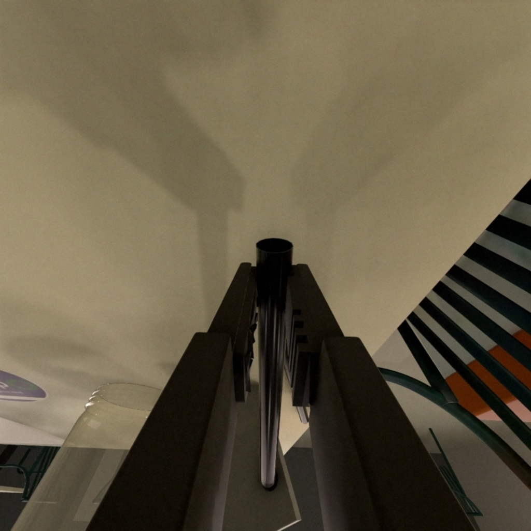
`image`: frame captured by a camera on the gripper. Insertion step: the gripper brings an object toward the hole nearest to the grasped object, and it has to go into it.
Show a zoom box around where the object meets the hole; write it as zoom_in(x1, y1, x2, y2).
zoom_in(200, 430, 300, 530)
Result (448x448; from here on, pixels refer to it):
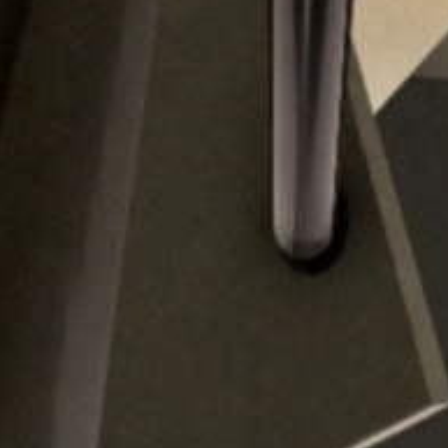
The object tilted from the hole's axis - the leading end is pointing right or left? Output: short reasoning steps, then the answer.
Leading end at [303, 212]
50 mm back along its center line: [307, 91]
If it were straight, that would be at [233, 171]
The difference has a component of 69.9 px right
At about 6.74 px/mm, that's 69.9 / 6.74 = 10.4 mm
Its rear end leans asin(10.4 / 50) = 12° that way, so its leading end points left
Final answer: left
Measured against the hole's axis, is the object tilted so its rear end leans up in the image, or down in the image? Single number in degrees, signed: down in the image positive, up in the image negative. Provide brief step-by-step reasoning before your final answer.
Leading end at [303, 212]
50 mm back along its center line: [307, 91]
If it were straight, that would be at [233, 171]
The difference has a component of 79.6 px up in the image
At about 9.48 px/mm, that's 79.6 / 9.48 = 8.4 mm
Its rear end leans asin(8.4 / 50) = 10° that way, so its leading end points down in the image
Final answer: -10
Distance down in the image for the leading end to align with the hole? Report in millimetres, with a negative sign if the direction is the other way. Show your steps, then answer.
Leading end at [303, 212], hole at [309, 216]
Gap along the axis ≈ 1.8 mm
Pushed straight in, it lands at [305, 213]
Its miss has a component of 3.5 px up in the image
Scale that way ≈ 8.19 px/mm
Offset = 3.5 / 8.19 = 0.4 mm
Final answer: 0.4
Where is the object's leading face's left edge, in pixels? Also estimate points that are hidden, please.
[270, 210]
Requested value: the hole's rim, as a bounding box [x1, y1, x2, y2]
[271, 161, 347, 275]
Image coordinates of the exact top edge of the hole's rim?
[308, 161]
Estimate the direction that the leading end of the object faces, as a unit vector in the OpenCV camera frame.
[0.00, 0.87, 0.49]
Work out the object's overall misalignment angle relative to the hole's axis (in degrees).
15°
